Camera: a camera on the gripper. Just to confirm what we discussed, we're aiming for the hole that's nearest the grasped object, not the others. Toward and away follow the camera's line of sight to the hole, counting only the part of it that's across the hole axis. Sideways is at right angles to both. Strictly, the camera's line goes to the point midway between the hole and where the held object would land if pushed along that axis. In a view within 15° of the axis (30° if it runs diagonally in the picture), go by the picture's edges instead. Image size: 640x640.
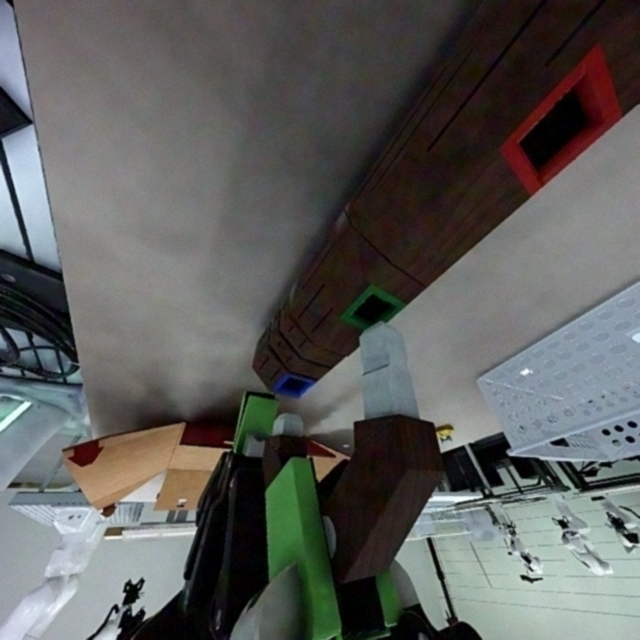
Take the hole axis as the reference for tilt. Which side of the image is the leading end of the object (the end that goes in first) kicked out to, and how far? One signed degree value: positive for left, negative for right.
-11°
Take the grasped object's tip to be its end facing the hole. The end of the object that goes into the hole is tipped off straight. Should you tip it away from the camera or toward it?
away
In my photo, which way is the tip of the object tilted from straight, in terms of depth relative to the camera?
Toward the camera
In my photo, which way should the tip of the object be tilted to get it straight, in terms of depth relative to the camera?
Away from the camera
